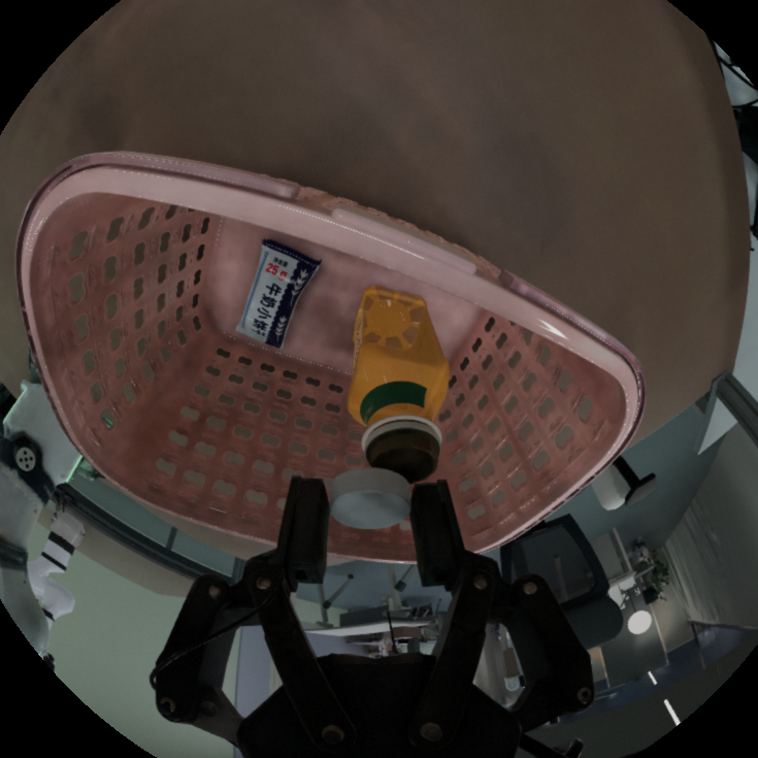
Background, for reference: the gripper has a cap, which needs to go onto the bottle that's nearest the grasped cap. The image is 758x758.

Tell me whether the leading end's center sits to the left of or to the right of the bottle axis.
Left
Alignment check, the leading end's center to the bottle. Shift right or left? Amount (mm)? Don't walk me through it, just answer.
Right, 17.5 mm
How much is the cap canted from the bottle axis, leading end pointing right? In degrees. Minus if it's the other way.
-1
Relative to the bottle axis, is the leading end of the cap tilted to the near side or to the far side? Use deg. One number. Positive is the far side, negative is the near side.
1
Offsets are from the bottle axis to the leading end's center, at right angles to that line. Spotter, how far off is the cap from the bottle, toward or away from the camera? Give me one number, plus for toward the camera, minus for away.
-6.2 mm
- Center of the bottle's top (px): (404, 467)
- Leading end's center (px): (369, 490)
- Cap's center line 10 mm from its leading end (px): (370, 507)
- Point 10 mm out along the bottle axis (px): (406, 484)
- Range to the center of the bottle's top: 15.6 cm
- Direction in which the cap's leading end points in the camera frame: [-0.07, -0.58, 0.81]
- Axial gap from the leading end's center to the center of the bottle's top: 8.6 mm
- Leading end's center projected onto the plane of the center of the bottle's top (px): (369, 475)
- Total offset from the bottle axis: 18.5 mm
